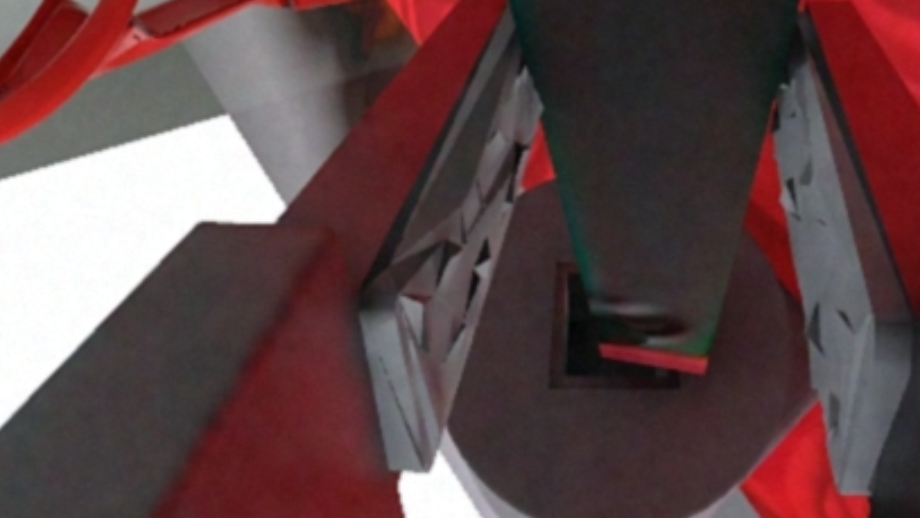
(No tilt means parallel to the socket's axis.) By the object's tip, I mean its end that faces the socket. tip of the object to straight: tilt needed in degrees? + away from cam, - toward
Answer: -6°
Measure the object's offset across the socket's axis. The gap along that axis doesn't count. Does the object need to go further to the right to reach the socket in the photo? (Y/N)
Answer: N
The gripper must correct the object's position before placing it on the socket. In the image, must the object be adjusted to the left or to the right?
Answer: To the left
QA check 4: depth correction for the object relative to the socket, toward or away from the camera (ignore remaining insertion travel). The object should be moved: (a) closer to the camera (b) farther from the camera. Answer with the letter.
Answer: a
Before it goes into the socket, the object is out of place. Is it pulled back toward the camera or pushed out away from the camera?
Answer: Pushed out
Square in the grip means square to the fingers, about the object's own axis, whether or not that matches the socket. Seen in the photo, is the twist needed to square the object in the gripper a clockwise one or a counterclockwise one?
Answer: It's a counterclockwise twist.
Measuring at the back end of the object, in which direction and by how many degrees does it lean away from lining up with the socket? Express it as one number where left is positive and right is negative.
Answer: +4°
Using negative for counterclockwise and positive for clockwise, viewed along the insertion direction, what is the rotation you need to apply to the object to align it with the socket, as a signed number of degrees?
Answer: -10°
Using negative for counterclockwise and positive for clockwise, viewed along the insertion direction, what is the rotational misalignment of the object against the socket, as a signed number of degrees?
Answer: +10°
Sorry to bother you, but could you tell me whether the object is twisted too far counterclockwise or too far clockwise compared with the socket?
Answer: Clockwise
